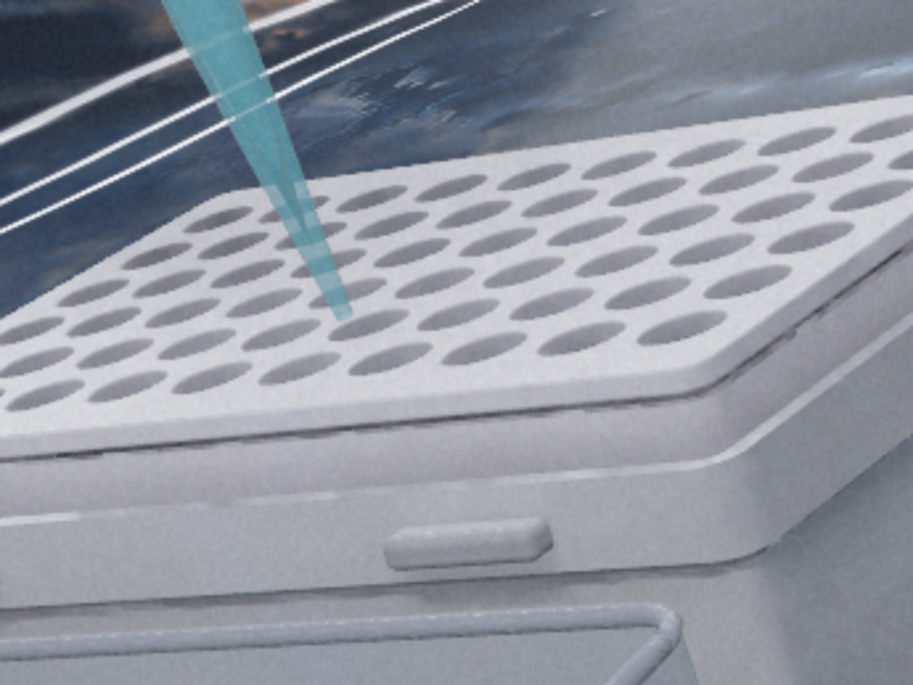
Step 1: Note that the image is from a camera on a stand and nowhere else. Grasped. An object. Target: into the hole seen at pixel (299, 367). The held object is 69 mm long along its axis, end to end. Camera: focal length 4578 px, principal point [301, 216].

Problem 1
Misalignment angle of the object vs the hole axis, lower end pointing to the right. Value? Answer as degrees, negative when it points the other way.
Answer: 6
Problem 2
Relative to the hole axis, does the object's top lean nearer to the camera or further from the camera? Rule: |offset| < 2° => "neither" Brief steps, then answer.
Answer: If it were straight, the object would be seen about 77° from end-on
It's seen about 68° from end-on
Its top leans 77 - 68 = 9° nearer to the camera, so its lower end points further from the camera
So: nearer
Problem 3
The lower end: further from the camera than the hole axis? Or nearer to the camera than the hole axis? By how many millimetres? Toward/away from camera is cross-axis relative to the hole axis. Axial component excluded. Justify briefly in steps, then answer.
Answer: Lower end at [345, 317], hole at [299, 367]
Gap along the axis ≈ 3.4 mm
Pushed straight in, it lands at [356, 352]
Its miss has a component of 2.9 px nearer to the camera
Scale that way ≈ 2.64 px/mm
Offset = 2.9 / 2.64 = 1.1 mm
So: 1.1 mm nearer
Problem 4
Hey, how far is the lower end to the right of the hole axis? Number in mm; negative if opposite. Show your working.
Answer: Lower end at [345, 317], hole at [299, 367]
Gap along the axis ≈ 3.4 mm
Pushed straight in, it lands at [356, 352]
Its miss has a component of 59.4 px to the right
Scale that way ≈ 11.28 px/mm
Offset = 59.4 / 11.28 = 5.3 mm
So: 5.3
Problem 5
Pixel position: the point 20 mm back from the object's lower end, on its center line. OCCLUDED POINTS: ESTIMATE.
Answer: [257, 122]
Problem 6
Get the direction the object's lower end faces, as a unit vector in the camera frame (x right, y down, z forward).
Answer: [0.39, 0.85, 0.35]
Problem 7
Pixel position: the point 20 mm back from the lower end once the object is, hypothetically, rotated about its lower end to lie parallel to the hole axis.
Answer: [276, 105]
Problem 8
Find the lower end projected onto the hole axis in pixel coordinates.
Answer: [287, 332]
